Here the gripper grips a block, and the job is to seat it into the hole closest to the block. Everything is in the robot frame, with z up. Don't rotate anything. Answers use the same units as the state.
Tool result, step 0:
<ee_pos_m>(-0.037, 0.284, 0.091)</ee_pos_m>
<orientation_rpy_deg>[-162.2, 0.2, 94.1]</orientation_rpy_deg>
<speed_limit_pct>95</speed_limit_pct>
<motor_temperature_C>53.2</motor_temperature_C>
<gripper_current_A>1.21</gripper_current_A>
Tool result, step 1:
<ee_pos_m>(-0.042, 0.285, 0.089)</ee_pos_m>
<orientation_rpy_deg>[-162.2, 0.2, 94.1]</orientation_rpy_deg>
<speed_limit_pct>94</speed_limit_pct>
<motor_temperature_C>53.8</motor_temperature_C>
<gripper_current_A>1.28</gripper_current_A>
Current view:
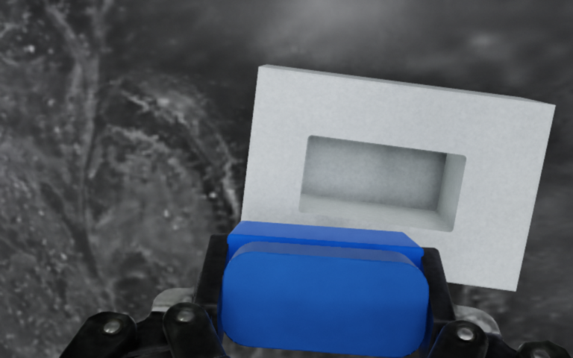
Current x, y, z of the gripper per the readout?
(-0.042, 0.285, 0.089)
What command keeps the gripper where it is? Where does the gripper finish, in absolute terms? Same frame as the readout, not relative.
(-0.042, 0.285, 0.089)
